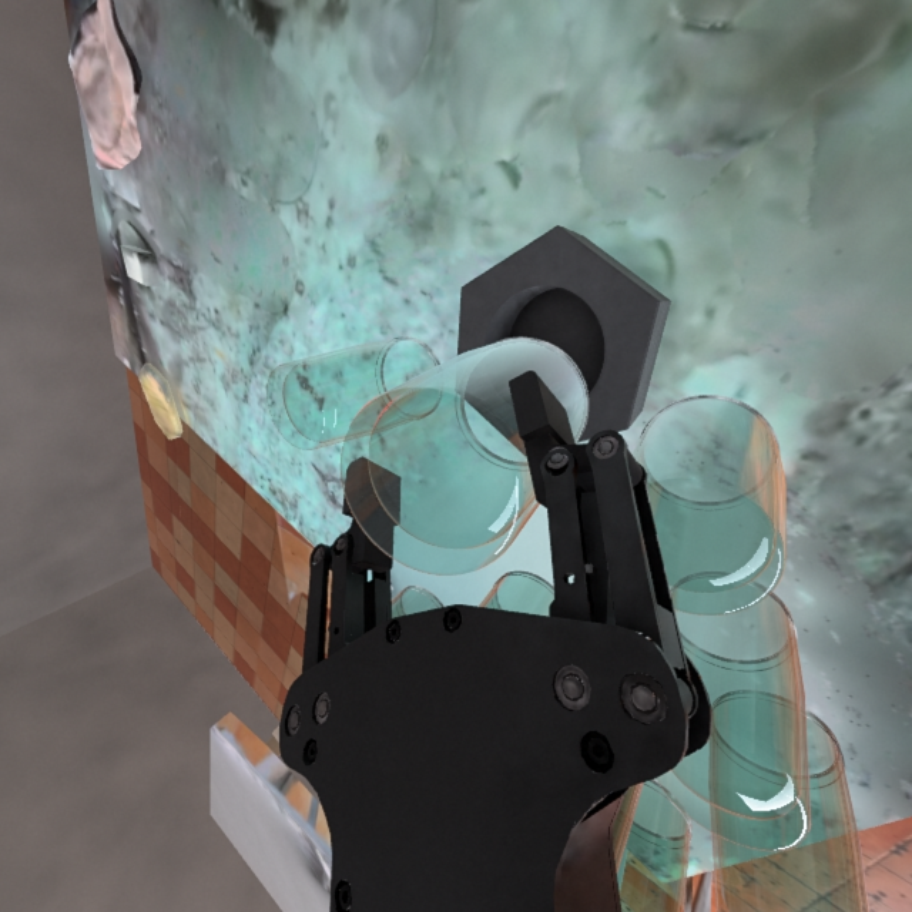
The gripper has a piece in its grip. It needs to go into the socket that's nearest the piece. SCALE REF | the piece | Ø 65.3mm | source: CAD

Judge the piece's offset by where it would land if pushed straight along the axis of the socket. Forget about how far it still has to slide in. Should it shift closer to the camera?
Yes

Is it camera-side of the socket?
No.

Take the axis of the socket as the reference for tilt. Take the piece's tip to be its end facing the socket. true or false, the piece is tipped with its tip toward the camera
false

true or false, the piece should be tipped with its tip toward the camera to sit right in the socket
true

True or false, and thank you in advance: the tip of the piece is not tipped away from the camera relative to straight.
False

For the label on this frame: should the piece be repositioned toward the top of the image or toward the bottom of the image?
Top
